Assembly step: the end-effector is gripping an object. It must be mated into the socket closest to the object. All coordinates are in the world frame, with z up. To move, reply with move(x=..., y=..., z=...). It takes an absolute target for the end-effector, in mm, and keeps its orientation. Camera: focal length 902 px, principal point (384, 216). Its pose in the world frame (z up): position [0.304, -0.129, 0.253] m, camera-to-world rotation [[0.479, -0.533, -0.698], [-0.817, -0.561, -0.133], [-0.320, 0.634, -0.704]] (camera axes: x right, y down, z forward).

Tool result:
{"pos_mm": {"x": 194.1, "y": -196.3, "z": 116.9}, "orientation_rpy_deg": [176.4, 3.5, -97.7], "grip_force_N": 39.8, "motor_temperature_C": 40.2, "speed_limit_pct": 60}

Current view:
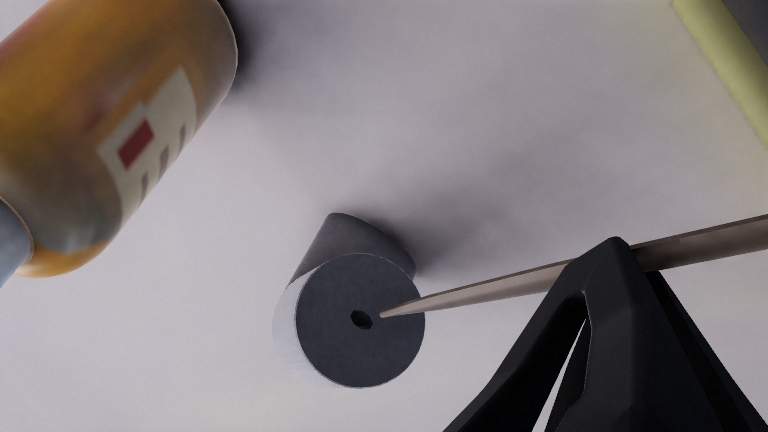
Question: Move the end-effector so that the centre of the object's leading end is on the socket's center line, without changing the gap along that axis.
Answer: move(x=192.8, y=-194.1, z=119.3)
